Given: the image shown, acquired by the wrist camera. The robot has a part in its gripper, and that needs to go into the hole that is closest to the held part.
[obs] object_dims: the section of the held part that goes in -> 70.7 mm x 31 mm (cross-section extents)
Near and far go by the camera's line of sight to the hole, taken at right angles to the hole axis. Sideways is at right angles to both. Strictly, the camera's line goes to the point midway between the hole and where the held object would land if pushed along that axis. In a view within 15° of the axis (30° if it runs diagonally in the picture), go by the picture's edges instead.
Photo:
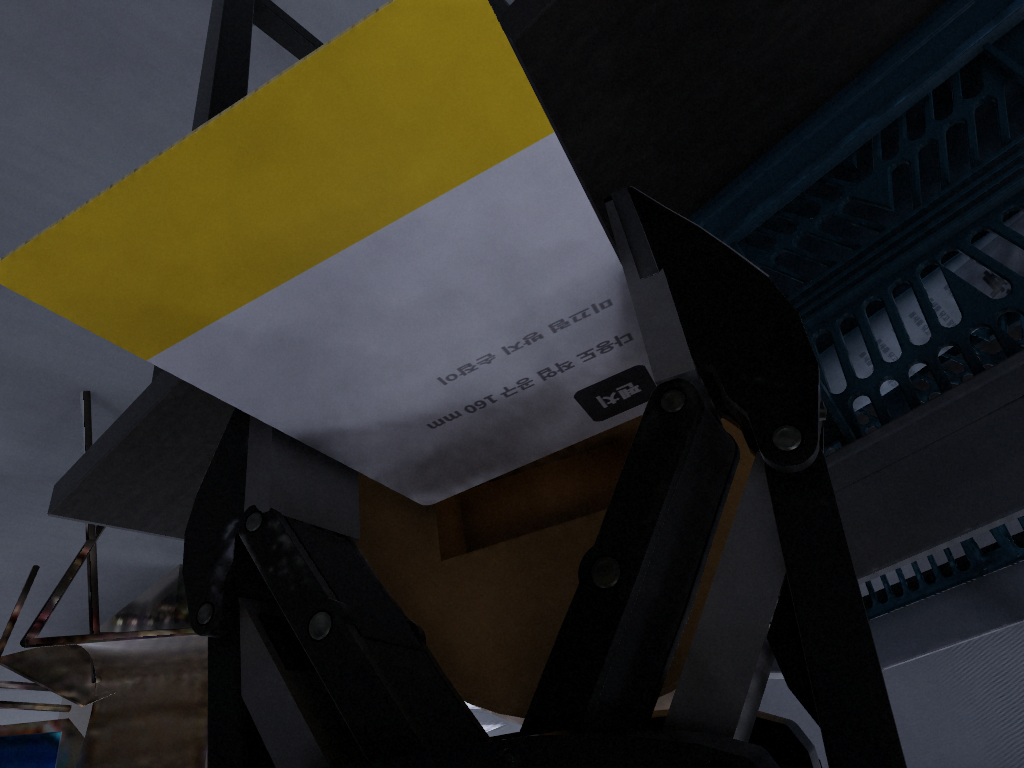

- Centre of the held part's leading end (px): (534, 403)
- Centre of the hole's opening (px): (554, 469)
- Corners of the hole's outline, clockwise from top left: (426, 459), (659, 382), (701, 480), (441, 561)
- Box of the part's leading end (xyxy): [411, 299, 685, 506]
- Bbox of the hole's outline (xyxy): [426, 382, 701, 561]
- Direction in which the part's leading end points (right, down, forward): [0.43, 0.43, 0.80]
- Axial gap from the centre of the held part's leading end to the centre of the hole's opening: 22.9 mm
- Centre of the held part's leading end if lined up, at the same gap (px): (533, 429)
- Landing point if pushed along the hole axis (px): (554, 444)
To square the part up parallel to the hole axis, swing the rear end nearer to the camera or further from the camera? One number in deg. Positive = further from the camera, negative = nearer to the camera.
1
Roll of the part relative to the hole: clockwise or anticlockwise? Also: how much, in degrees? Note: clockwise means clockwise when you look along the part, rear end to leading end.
0 deg
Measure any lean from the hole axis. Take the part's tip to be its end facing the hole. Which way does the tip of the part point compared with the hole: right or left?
Right
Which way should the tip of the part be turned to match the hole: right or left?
Left
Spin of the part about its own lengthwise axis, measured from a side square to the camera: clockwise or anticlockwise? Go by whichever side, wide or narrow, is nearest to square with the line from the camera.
Clockwise
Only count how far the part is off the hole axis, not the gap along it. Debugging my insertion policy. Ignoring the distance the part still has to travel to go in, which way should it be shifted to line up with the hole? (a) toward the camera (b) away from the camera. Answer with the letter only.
a
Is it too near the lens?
No
